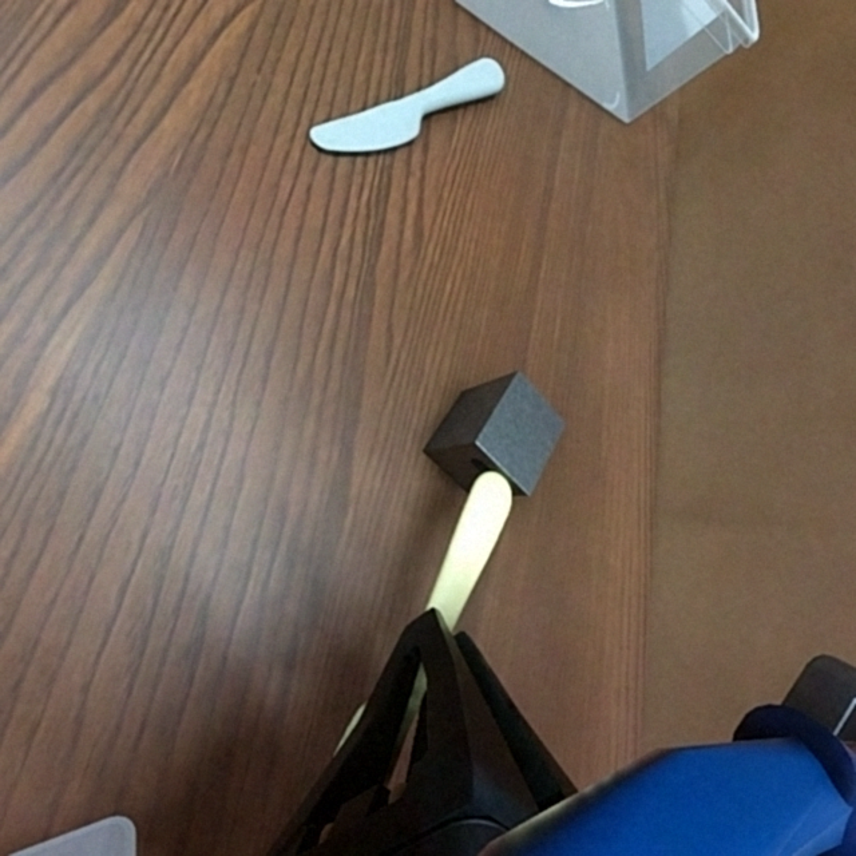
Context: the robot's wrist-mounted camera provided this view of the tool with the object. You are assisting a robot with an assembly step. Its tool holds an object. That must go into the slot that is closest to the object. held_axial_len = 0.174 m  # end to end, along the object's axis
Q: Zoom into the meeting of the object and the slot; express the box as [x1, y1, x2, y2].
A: [340, 420, 600, 680]
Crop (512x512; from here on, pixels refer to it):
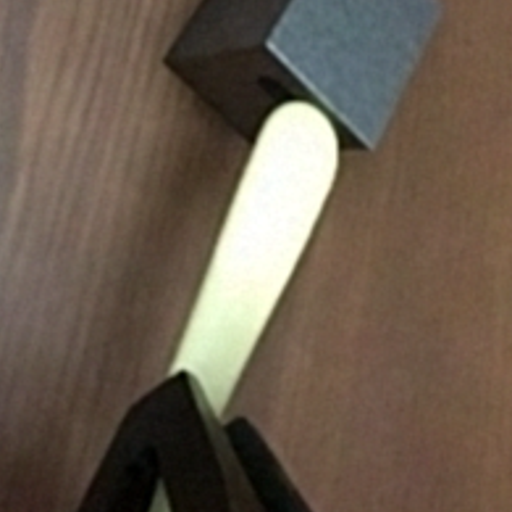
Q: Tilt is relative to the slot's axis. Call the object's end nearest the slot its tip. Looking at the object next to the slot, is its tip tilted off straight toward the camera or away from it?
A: Its tip is tilted off away from the camera.
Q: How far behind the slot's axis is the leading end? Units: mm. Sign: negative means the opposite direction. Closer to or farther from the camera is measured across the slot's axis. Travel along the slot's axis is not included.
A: -3.2
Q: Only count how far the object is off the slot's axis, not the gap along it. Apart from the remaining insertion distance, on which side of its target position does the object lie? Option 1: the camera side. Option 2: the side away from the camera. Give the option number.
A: 1
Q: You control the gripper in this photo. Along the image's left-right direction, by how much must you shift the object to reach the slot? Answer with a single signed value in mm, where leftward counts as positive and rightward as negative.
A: +5.7 mm
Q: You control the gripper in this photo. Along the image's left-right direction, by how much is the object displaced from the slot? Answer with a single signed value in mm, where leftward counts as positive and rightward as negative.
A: -5.7 mm
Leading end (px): [315, 113]
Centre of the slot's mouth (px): [291, 105]
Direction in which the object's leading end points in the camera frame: [0.43, -0.70, 0.57]
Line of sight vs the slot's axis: 65°
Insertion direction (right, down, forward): [0.51, -0.74, 0.43]
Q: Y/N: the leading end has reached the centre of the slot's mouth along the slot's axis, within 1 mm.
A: Yes
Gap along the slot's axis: 0.2 mm
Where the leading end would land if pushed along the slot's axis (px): [315, 112]
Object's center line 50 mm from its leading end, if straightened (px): [214, 299]
